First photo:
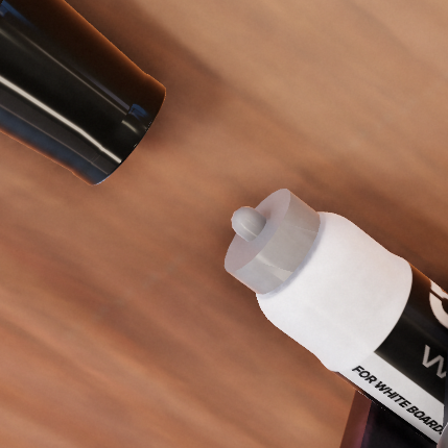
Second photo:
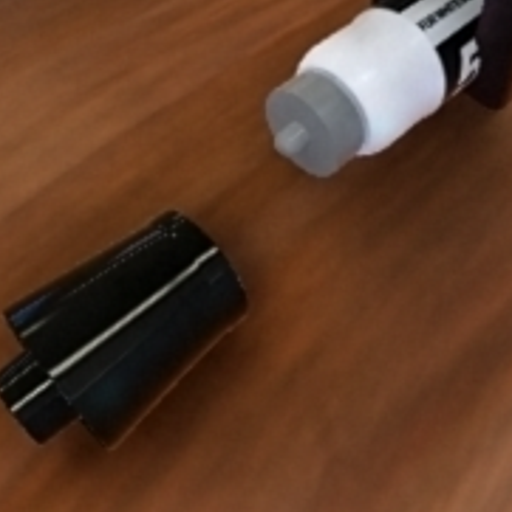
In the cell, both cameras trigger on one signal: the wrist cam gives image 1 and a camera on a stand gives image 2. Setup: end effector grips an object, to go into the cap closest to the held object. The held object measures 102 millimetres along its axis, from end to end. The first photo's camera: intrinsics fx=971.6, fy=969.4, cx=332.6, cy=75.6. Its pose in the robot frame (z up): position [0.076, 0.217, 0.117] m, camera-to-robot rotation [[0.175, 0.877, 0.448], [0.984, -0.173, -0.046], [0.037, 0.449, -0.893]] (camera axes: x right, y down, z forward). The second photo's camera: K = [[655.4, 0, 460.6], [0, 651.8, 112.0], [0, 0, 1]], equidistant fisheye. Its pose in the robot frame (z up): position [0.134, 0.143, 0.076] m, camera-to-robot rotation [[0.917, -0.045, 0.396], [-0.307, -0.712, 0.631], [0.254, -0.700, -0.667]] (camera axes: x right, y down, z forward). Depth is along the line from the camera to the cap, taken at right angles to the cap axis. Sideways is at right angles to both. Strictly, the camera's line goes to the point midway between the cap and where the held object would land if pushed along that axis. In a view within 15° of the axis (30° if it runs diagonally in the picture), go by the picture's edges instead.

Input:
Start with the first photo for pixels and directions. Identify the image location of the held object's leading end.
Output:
[234, 212]

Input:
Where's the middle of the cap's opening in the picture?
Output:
[128, 135]

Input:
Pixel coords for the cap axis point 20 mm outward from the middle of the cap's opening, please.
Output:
[246, 221]

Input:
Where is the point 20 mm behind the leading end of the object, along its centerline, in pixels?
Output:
[350, 300]

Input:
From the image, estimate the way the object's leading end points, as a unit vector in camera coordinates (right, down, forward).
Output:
[-0.73, -0.62, -0.28]

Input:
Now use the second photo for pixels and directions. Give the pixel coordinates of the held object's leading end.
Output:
[279, 150]

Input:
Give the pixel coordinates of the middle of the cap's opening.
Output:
[204, 264]

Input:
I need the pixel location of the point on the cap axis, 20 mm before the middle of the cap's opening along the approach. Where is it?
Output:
[318, 176]

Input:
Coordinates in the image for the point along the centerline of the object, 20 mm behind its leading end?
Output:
[382, 74]

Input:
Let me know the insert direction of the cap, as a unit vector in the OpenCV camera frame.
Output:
[-0.55, 0.46, -0.70]

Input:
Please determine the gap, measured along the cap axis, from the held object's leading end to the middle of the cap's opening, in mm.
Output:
15.4

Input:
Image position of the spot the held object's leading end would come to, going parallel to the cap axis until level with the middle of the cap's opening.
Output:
[182, 218]

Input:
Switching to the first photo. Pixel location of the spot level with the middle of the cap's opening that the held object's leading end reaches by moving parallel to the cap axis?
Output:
[137, 142]

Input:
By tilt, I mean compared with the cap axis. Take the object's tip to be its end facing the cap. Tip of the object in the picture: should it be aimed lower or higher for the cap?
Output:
lower

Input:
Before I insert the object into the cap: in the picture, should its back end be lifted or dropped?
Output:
Lifted

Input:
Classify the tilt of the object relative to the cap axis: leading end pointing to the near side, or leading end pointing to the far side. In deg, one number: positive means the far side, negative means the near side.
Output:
3

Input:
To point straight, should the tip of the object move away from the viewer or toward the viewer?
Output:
toward

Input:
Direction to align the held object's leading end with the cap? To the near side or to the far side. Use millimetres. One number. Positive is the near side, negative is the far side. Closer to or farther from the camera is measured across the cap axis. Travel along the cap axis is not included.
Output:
-6.6

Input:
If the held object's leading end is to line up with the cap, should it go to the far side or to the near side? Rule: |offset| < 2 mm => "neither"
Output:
far side
